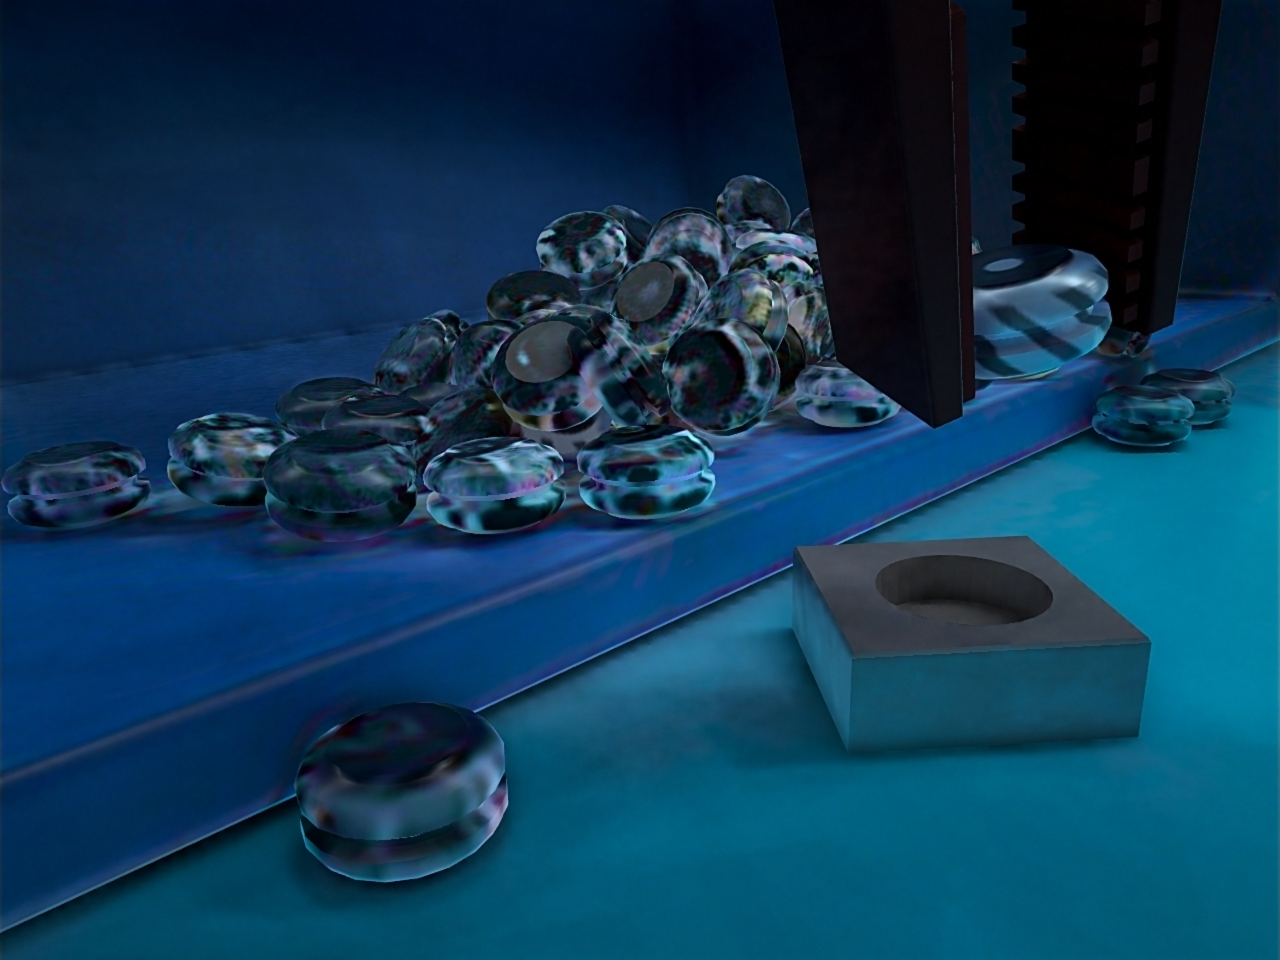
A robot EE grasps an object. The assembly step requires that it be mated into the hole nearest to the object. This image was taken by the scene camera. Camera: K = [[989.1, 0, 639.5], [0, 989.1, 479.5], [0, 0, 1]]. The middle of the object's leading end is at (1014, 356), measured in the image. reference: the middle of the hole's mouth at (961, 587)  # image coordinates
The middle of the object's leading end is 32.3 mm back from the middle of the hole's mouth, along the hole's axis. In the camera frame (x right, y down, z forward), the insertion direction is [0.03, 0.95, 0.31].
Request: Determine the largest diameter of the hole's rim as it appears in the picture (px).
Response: 178
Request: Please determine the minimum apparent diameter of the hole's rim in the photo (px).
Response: 68
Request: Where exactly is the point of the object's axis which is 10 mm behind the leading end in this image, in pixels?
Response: (1005, 280)
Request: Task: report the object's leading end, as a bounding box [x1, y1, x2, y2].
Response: [933, 325, 1100, 389]
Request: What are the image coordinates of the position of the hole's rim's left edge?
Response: (875, 577)
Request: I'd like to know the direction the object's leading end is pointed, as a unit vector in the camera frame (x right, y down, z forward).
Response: [0.27, 0.87, 0.40]
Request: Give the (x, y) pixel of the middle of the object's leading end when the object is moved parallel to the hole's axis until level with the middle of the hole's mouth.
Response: (994, 591)
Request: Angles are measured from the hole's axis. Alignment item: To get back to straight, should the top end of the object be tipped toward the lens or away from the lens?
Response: The top end should be tipped 11° away from the lens.
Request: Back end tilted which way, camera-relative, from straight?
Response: Toward the camera.
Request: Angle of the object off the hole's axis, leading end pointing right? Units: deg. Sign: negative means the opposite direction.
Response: +11
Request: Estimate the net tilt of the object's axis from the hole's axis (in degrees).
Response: 15
